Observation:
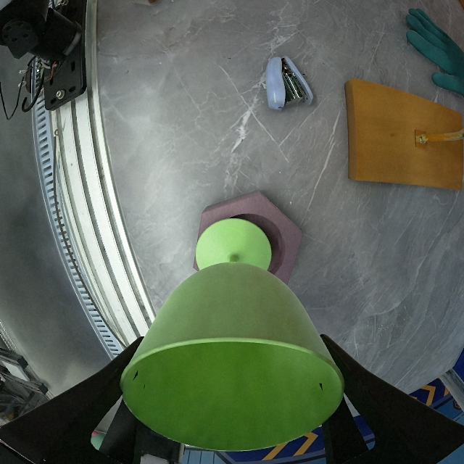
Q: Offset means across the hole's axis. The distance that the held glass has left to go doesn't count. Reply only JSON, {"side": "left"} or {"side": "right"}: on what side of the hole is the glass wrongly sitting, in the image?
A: {"side": "left"}
